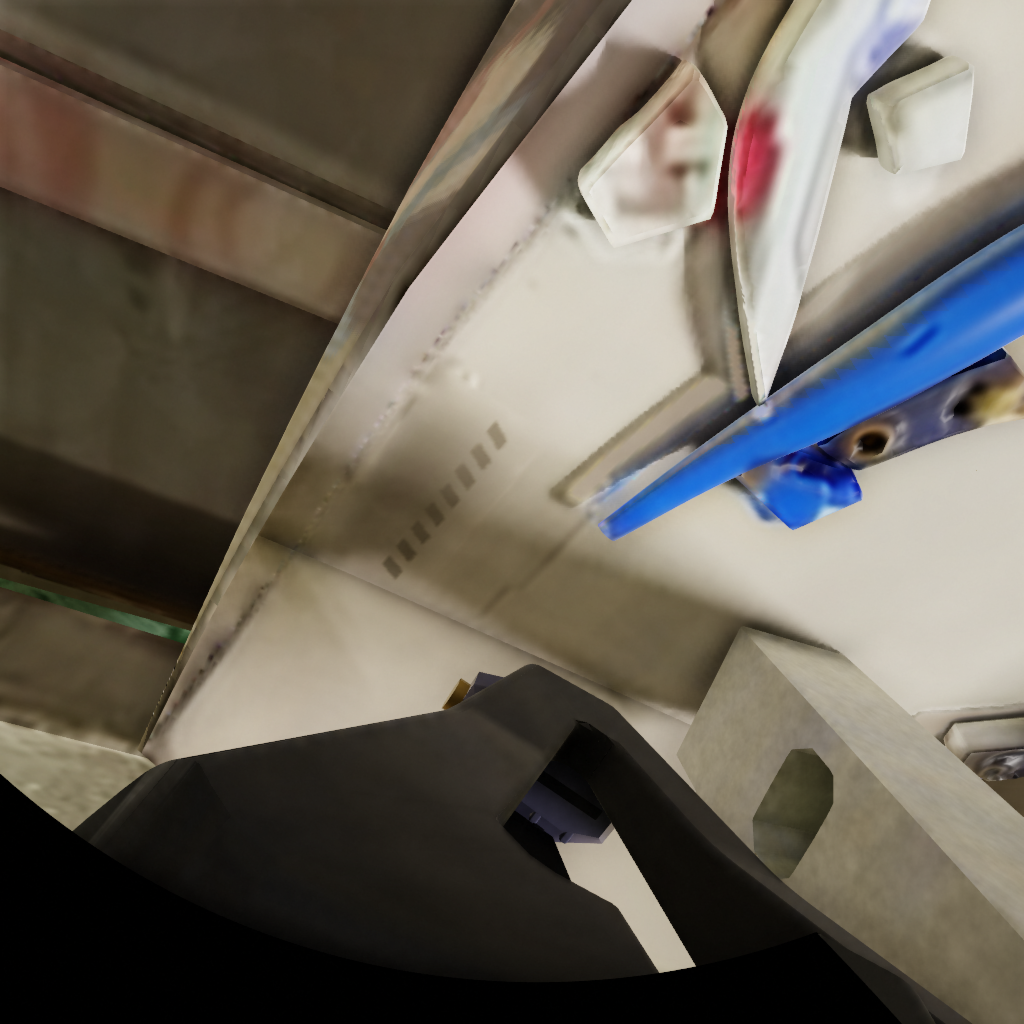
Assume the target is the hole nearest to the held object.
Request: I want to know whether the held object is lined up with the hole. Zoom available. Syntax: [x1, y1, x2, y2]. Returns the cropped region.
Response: [280, 414, 890, 1024]
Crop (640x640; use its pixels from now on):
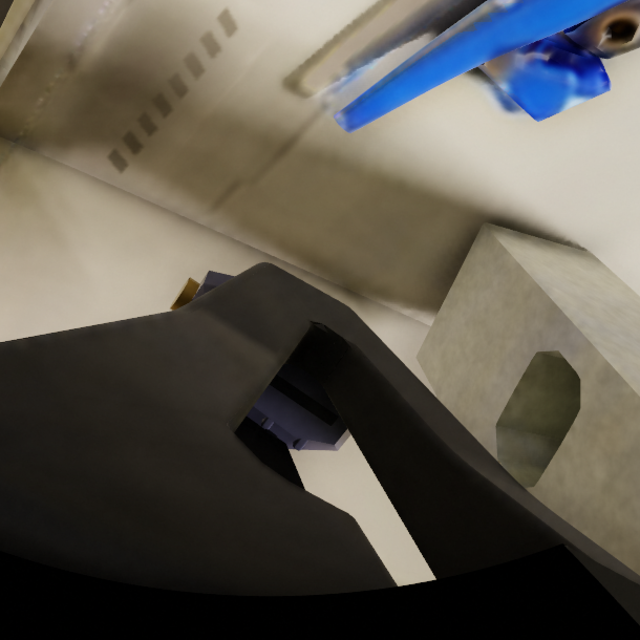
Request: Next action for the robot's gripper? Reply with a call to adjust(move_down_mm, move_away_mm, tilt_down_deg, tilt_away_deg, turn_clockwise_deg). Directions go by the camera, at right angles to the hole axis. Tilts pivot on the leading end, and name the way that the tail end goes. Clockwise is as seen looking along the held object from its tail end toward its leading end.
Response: adjust(-4.4, 0.2, 21, -7, 0)
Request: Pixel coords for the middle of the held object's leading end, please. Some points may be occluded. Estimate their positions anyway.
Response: (359, 414)
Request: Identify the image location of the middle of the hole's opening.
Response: (535, 417)
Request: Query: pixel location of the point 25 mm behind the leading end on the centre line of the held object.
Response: (202, 308)
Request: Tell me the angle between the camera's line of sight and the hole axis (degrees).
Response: 51.1 deg
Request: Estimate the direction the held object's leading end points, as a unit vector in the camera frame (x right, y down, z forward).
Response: [0.83, 0.56, -0.01]
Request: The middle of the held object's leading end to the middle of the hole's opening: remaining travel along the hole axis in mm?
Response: 27.6 mm
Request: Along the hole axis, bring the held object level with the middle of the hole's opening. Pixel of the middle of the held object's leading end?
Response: (534, 451)
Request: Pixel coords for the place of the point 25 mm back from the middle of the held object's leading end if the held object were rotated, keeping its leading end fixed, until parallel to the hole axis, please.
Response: (179, 377)
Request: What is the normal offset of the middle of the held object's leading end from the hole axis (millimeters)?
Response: 4.5 mm
